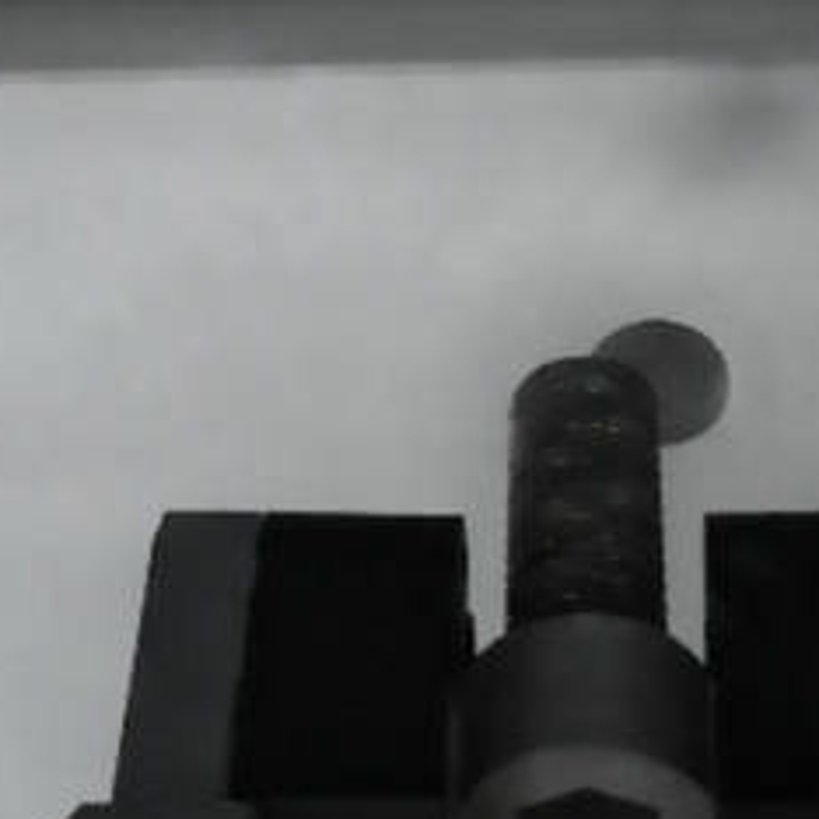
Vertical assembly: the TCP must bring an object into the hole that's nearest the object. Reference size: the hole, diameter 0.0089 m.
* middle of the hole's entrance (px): (657,384)
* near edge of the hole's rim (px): (656,321)
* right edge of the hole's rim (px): (731,384)
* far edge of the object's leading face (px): (584,457)
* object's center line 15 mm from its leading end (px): (586,615)
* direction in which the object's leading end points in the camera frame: [0.04, -0.52, 0.85]
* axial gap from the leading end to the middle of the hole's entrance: 15.5 mm
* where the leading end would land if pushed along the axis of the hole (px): (584,257)
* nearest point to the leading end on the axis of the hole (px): (663,539)

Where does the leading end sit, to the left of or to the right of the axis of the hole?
left

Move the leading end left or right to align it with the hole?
right

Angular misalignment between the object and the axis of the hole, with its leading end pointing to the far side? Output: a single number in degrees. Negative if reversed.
-10

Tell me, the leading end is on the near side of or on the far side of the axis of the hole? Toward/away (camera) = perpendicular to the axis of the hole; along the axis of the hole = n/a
near side

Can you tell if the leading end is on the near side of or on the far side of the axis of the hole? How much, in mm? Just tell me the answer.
near side, 9.0 mm
